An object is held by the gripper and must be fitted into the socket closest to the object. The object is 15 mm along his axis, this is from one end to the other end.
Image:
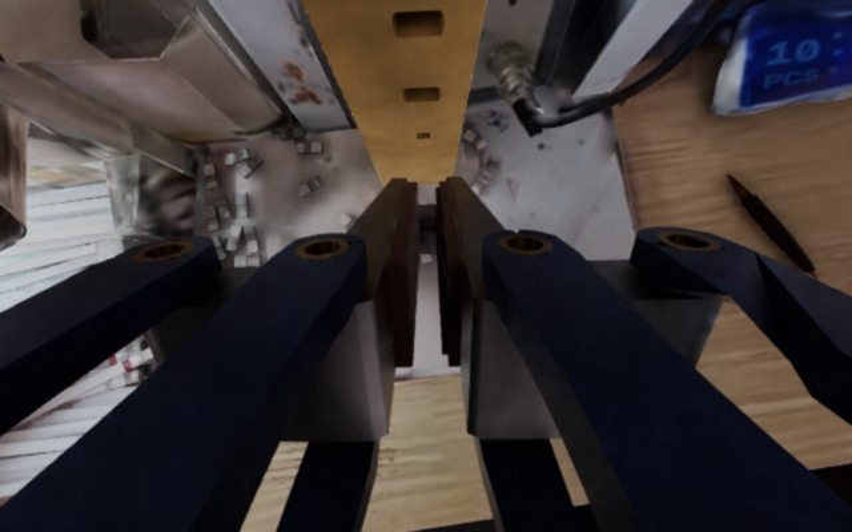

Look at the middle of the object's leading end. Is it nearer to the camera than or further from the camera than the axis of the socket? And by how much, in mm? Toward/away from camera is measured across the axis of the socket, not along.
Nearer, 3.2 mm
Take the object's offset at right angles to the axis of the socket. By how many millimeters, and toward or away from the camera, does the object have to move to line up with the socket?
3.2 mm away from the camera.
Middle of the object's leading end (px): (426, 204)
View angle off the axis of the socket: 59°
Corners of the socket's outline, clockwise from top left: (401, 88), (441, 86), (440, 100), (403, 102)
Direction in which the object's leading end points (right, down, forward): [-0.04, -1.00, 0.00]
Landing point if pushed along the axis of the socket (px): (421, 89)
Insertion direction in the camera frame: [-0.04, -1.00, 0.08]
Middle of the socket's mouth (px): (421, 94)
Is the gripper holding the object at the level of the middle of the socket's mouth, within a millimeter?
No
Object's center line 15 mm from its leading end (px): (428, 253)
